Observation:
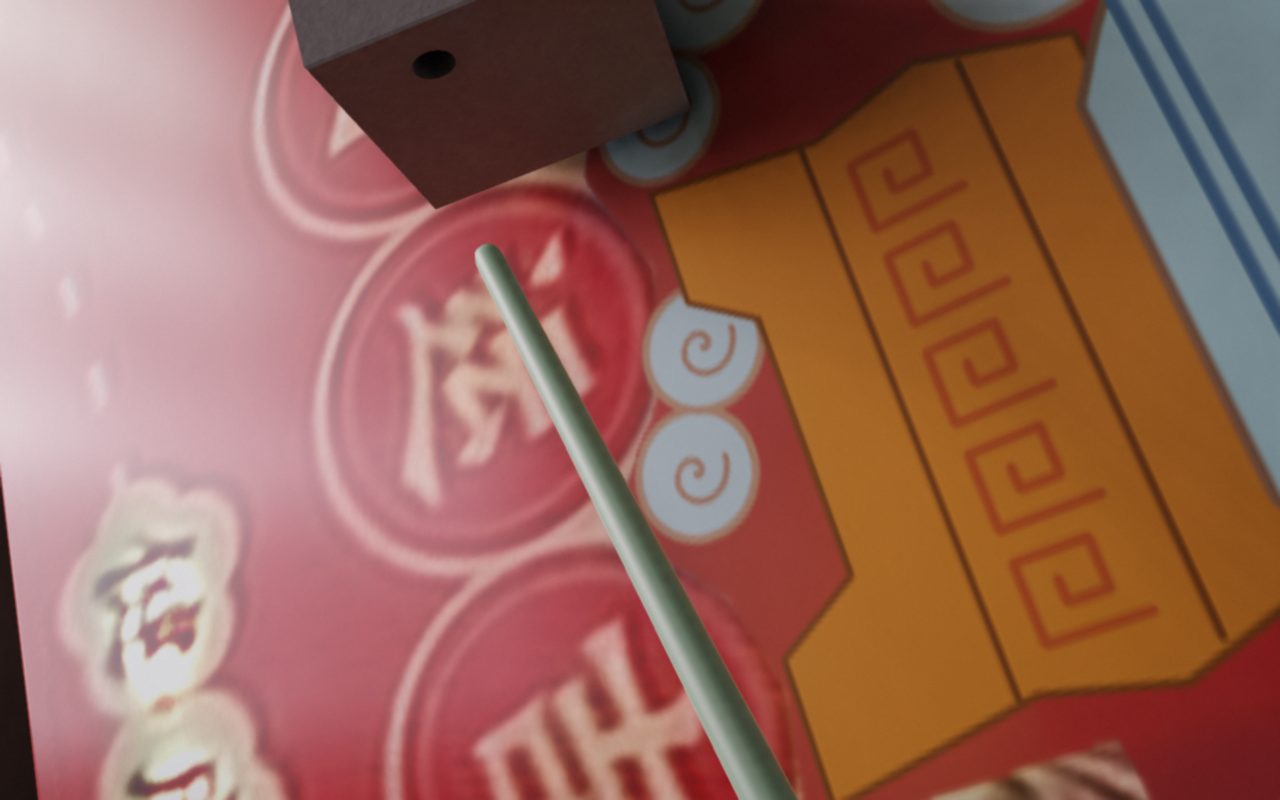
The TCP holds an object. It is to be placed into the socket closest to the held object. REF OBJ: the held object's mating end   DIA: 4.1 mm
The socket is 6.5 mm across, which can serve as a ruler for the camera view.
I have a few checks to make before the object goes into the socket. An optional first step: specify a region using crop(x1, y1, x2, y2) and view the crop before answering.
crop(230, 0, 740, 510)
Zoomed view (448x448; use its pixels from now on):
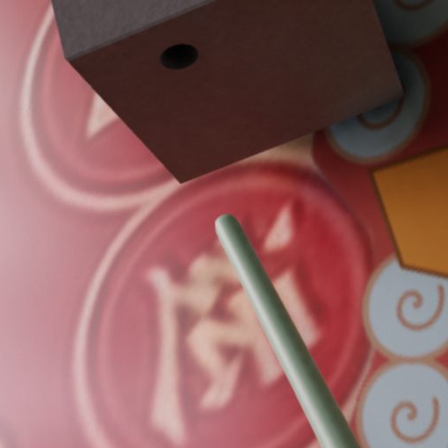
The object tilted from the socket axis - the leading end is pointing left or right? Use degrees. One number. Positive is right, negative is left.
-9
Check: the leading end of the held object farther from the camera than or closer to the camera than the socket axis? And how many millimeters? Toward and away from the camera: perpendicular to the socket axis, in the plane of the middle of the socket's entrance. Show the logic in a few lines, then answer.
Leading end at (223, 219), socket at (179, 56)
Gap along the axis ≈ 33.8 mm
Pushed straight in, it lands at (174, 44)
Its miss has a component of 13.4 px closer to the camera
Scale that way ≈ 3.79 px/mm
Offset = 13.4 / 3.79 = 3.5 mm
So: 3.5 mm closer
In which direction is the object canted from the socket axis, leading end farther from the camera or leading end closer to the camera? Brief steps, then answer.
If it were straight, the object would be seen about 62° from end-on
It's seen about 47° from end-on
Its rear end leans 62 - 47 = 15° closer to the camera, so its leading end points farther from the camera
So: farther
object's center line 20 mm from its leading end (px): (270, 310)
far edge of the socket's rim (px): (182, 68)
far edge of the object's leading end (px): (226, 227)
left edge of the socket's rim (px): (160, 61)
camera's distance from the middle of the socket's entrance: 17.9 cm
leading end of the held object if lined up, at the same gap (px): (227, 229)
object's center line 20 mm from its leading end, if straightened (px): (255, 334)
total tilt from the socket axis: 18°
